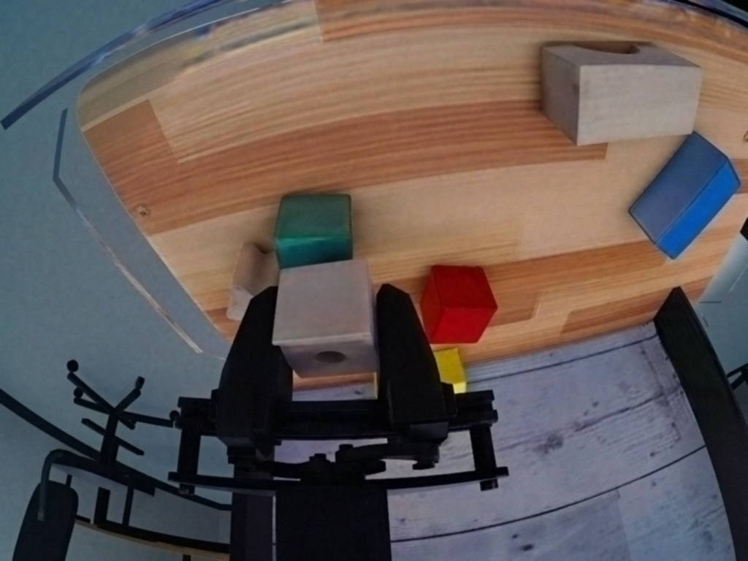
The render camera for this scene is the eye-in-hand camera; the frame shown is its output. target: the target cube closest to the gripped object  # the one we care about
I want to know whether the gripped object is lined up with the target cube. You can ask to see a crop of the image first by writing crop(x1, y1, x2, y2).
crop(210, 180, 420, 390)
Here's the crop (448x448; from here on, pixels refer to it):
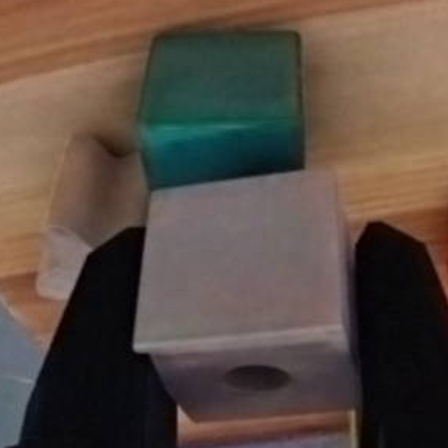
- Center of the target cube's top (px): (223, 185)
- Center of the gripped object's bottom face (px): (259, 229)
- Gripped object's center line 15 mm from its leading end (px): (258, 304)
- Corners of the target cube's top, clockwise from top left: (132, 125), (304, 120), (304, 238), (155, 241)
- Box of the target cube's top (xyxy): [132, 120, 304, 241]
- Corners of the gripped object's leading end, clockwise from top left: (149, 187), (335, 163), (357, 264), (199, 282)
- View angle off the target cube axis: 45°
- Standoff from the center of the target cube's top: 10 mm
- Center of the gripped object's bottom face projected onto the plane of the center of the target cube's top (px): (260, 189)
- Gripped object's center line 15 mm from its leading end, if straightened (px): (259, 298)

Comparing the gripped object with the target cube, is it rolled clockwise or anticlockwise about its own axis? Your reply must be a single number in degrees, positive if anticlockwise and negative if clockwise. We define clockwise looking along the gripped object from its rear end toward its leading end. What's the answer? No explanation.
10

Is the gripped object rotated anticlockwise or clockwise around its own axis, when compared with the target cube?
Anticlockwise

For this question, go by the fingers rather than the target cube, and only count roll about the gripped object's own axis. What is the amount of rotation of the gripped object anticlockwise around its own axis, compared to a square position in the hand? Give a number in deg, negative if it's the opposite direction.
9

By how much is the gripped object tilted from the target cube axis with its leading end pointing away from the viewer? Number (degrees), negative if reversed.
-6

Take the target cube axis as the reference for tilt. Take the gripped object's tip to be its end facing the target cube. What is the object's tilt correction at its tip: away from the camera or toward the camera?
The tip needs 6° away from the camera.

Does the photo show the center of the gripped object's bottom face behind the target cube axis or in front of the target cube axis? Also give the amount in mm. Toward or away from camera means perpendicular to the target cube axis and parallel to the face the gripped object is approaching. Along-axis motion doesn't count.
1 mm behind

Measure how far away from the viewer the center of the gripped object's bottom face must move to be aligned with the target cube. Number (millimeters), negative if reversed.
-1

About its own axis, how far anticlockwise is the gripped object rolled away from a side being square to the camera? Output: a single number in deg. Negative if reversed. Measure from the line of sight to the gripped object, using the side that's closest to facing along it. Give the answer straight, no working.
13
